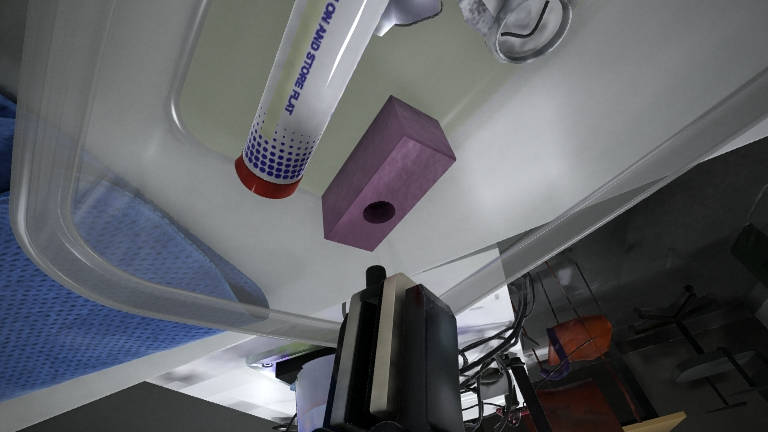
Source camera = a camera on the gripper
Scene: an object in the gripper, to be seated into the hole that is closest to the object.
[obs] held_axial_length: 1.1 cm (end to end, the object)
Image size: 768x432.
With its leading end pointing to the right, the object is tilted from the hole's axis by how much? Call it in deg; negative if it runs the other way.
+4
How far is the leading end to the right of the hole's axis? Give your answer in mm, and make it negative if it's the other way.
-4.6
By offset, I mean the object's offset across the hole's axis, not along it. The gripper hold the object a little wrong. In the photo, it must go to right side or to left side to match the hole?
Right side
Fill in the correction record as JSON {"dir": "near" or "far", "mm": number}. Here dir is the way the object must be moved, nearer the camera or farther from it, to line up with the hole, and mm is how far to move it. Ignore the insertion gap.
{"dir": "near", "mm": 2.7}
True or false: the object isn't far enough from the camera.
False
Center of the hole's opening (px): (379, 213)
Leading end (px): (375, 269)
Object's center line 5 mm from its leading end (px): (376, 283)
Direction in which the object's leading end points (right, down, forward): [-0.10, -0.78, 0.61]
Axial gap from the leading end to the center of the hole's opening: 19.9 mm
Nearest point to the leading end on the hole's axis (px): (389, 260)
